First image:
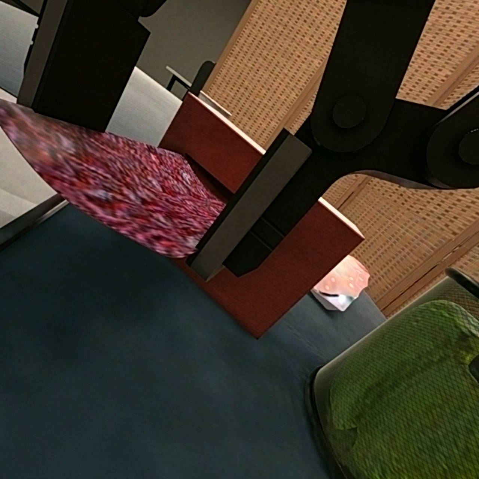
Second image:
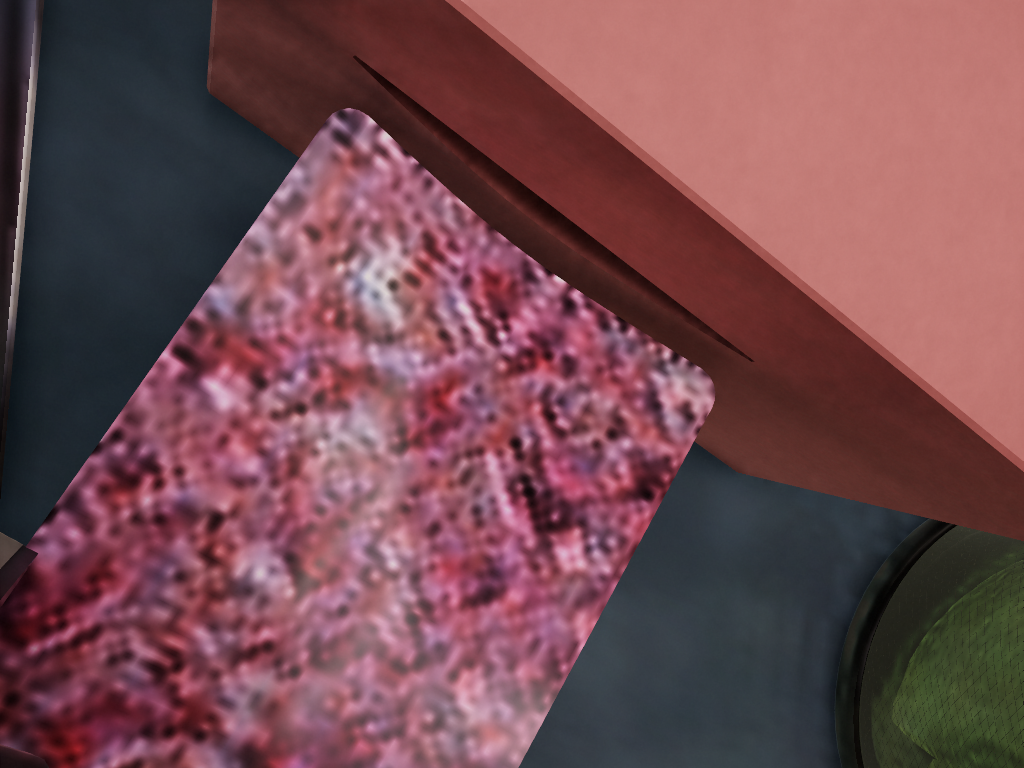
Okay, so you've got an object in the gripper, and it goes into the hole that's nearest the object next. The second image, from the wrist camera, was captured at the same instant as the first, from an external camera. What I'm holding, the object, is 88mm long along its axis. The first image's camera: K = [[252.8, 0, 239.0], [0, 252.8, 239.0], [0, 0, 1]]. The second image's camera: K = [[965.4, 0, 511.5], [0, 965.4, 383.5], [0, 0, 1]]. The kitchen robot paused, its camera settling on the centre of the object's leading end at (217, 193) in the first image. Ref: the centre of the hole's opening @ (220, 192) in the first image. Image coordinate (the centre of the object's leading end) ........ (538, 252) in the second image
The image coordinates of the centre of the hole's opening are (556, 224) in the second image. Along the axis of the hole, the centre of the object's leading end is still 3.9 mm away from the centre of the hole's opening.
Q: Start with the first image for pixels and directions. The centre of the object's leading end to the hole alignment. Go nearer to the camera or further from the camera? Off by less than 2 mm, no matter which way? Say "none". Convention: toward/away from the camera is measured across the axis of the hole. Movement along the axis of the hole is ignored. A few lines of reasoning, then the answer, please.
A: The first image: leading end at (217, 193), hole at (220, 192)
The second image: leading end at (538, 252), hole at (556, 224)
Let g be the gap along the axis, d the offset away from the first image's camera, and s the offset downward in the first image
s ≈ 0.2 mm
In the first image it looks 1.6 mm out along the axis: 0.38 g + 0.93 d = 1.6
In the second image it looks 3.8 mm out along the axis: 0.95 g + 0.15 d + 0.26 s = 3.8
Solving: g = 3.9 mm, d = 0.1 mm
Answer: none
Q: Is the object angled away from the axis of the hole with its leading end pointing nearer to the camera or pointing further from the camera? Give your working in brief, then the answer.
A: Leading end at (217, 193)
50 mm back along its center line: (166, 189)
If it were straight, that would be at (161, 198)
The difference has a component of 6.5 px nearer to the camera
At about 2.49 px/mm, that's 6.5 / 2.49 = 2.6 mm
Its tail end leans asin(2.6 / 50) = 3° that way, so its leading end points further from the camera
Answer: Further
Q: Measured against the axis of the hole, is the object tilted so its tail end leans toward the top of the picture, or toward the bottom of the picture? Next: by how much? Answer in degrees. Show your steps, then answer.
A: Leading end at (217, 193)
50 mm back along its center line: (166, 189)
If it were straight, that would be at (161, 198)
The difference has a component of 8.3 px toward the top of the picture
At about 2.97 px/mm, that's 8.3 / 2.97 = 2.8 mm
Its tail end leans asin(2.8 / 50) = 3° that way, so its leading end points toward the bottom of the picture
Answer: Up, 3°
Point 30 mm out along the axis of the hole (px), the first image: (194, 194)
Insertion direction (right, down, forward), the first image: [0.31, -0.21, 0.93]
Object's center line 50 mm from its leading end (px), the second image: (302, 635)
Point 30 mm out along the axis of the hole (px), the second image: (417, 441)
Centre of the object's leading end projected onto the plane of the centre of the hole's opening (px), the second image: (555, 224)
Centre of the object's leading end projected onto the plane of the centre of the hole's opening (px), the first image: (220, 192)
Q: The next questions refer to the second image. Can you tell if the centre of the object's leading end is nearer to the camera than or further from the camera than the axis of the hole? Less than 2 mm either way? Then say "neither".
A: neither
